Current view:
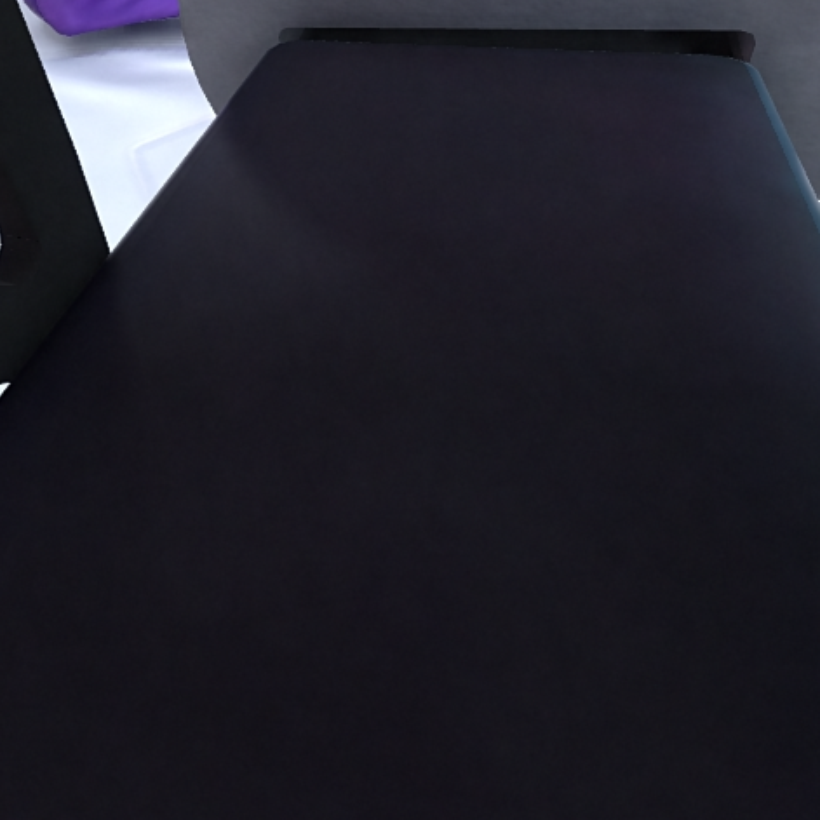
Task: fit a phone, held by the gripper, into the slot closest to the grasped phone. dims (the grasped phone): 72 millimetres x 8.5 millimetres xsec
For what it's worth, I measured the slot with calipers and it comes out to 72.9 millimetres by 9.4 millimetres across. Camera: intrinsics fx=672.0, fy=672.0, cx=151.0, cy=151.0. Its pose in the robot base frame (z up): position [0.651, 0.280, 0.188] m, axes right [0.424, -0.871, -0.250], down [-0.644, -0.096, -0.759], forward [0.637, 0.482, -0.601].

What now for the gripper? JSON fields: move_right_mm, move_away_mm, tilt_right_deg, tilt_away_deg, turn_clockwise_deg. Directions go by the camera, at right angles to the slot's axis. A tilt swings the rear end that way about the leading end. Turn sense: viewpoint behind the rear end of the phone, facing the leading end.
{"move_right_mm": 0.0, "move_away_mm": 0.0, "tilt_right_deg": 1, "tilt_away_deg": 8, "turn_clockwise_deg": -1}
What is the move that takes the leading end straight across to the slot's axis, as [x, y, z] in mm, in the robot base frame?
[0.0, 0.0, 0.0]
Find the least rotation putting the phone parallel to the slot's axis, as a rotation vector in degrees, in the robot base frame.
[0, -8, 0]
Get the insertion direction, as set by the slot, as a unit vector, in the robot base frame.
[1.00, 0.00, 0.00]
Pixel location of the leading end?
(477, 64)
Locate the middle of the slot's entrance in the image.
(480, 51)
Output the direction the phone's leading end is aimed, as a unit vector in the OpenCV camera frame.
[0.45, -0.53, 0.72]
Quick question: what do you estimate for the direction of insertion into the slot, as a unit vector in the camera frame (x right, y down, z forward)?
[0.42, -0.64, 0.64]
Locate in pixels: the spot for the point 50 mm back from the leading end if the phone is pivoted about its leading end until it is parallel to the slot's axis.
(431, 291)
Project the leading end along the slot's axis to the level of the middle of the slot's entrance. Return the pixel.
(480, 52)
